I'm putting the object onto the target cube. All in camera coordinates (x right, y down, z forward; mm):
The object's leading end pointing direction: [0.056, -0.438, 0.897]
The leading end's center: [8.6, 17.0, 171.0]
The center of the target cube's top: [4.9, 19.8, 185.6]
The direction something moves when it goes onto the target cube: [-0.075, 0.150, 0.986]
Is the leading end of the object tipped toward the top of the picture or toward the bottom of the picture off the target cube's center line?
Up
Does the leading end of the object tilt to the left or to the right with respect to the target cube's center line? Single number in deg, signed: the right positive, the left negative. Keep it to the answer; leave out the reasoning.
6.7
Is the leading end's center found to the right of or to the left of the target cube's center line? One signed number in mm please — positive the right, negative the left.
2.6
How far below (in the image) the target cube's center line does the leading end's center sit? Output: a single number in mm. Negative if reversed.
-0.5
